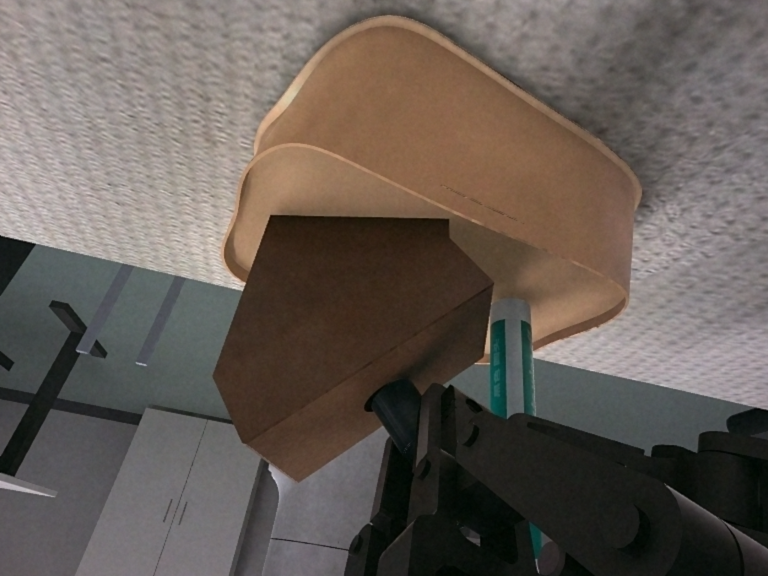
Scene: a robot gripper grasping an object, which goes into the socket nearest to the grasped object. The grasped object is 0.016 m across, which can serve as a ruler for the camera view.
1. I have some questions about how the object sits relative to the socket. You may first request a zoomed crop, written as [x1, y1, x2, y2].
[330, 370, 430, 470]
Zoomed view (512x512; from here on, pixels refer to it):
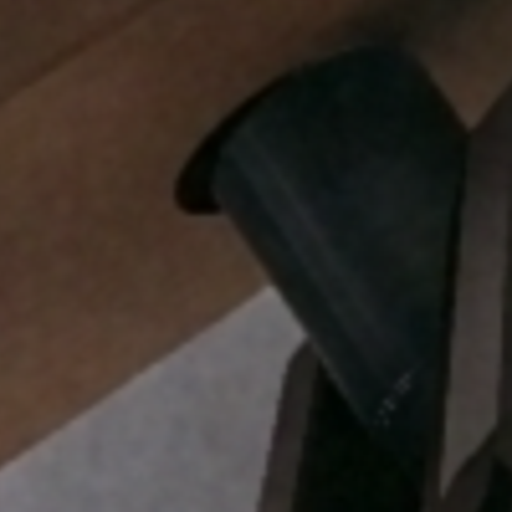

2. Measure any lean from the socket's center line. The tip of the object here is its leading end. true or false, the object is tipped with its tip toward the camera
false

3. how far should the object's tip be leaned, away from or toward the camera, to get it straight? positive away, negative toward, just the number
-6°

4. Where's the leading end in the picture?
[316, 126]

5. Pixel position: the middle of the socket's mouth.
[286, 130]

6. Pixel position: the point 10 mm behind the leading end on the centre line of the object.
[399, 247]

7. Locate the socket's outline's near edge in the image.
[257, 90]

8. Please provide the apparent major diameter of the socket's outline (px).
263

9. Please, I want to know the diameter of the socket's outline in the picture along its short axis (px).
94

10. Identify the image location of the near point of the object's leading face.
[284, 79]

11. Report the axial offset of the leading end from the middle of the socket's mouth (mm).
2

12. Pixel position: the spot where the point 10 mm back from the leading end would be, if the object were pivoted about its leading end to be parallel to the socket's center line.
[402, 251]

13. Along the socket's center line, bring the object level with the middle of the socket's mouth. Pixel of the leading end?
[303, 107]

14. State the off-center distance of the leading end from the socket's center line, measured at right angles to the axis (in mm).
2
